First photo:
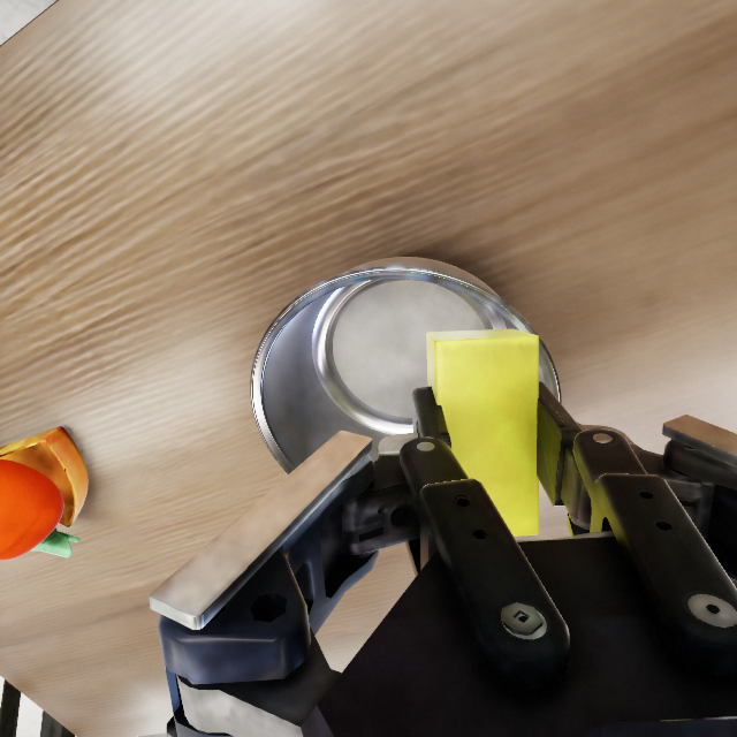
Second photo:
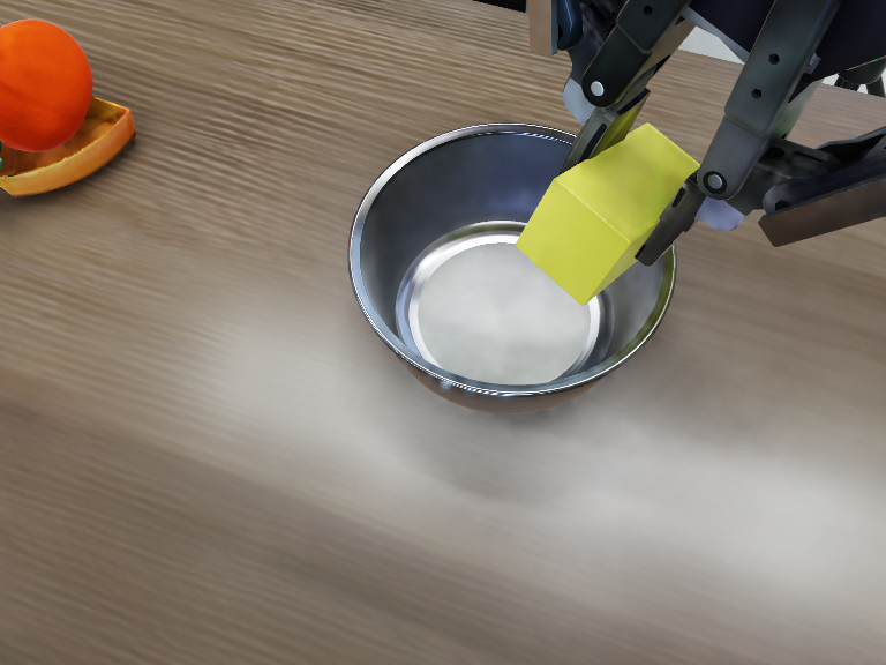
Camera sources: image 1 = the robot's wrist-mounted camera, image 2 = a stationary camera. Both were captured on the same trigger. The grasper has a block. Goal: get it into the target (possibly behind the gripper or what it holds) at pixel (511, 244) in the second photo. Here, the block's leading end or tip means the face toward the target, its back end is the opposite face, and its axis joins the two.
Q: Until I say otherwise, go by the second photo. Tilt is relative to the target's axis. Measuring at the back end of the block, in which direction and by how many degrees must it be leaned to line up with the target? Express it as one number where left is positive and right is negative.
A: +18°
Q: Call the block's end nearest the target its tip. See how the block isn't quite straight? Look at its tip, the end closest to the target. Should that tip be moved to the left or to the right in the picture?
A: Right
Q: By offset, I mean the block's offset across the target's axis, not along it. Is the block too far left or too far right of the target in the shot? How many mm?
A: Right, 27.9 mm
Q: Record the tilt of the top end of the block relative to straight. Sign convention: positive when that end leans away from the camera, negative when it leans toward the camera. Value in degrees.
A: 14°
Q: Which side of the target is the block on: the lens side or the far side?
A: the lens side
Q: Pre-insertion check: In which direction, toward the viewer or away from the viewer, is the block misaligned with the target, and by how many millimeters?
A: Toward the viewer, 4.2 mm
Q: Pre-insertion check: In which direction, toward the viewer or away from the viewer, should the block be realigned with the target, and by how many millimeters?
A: Away from the viewer, 4.2 mm
